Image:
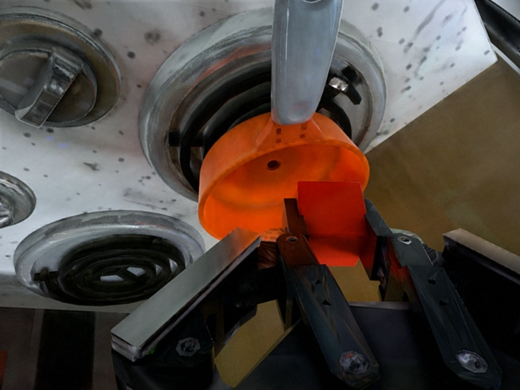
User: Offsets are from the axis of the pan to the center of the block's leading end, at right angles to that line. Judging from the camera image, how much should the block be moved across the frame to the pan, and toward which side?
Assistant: 18.1 mm toward the left

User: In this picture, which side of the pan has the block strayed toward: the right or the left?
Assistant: It has strayed toward the right.

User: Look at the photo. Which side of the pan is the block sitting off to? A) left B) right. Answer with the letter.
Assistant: B

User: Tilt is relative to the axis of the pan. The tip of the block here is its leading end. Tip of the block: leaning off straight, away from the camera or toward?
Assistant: Away

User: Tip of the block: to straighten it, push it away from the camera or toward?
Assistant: Toward

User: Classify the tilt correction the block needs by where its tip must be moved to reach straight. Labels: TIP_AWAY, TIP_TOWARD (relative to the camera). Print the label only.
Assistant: TIP_TOWARD

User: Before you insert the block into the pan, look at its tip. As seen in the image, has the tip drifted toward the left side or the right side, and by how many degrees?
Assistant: The right side, 13 degrees
